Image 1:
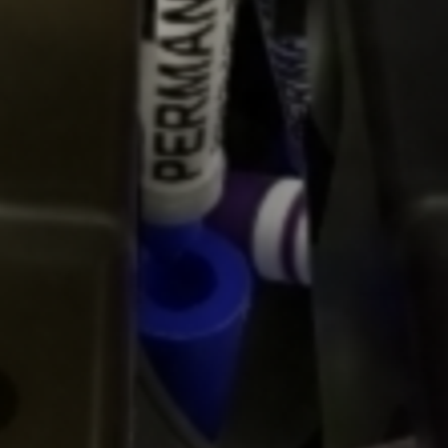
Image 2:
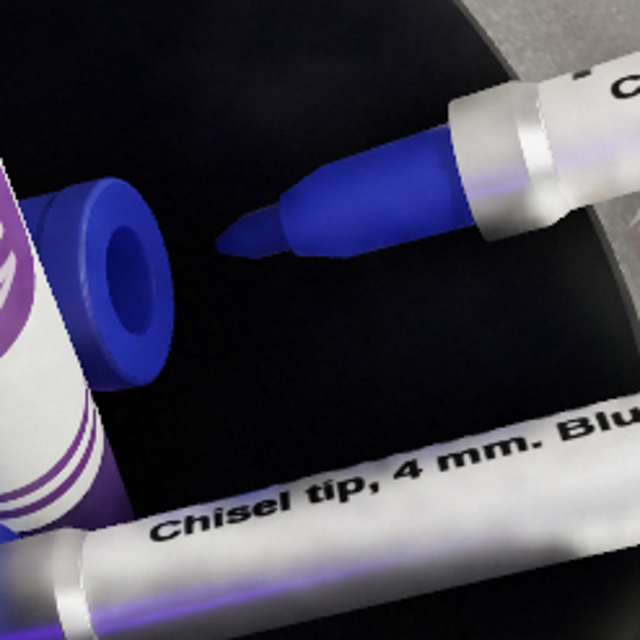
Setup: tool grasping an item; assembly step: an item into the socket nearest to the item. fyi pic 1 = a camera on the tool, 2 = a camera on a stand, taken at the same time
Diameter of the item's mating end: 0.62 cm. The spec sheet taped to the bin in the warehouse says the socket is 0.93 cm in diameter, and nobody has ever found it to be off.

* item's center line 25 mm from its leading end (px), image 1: [169, 172]
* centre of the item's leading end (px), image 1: [163, 260]
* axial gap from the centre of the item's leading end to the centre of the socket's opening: 8.1 mm
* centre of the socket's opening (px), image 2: [131, 281]
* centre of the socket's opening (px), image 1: [177, 279]
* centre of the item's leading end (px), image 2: [218, 245]
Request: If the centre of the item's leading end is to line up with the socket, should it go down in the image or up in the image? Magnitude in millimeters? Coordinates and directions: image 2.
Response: 1.8 mm down
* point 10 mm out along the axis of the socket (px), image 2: [233, 263]
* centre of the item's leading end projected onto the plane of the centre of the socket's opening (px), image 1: [161, 290]
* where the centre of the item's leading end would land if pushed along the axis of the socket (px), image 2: [137, 260]
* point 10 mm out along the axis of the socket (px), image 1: [181, 241]
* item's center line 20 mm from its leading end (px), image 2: [436, 183]
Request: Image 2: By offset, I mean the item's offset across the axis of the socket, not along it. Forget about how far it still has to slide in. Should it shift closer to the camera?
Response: Yes
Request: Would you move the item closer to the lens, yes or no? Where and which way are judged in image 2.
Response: Yes
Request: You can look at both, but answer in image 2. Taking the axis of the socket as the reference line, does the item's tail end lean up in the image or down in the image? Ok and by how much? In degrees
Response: 6° up
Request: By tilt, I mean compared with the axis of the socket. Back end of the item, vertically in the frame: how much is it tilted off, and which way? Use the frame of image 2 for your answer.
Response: 6°, up
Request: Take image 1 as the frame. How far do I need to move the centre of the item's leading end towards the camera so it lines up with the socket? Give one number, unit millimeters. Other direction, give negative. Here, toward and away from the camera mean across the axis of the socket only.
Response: -2.1
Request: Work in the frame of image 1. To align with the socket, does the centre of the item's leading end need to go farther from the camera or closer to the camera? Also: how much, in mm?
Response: 2.1 mm farther
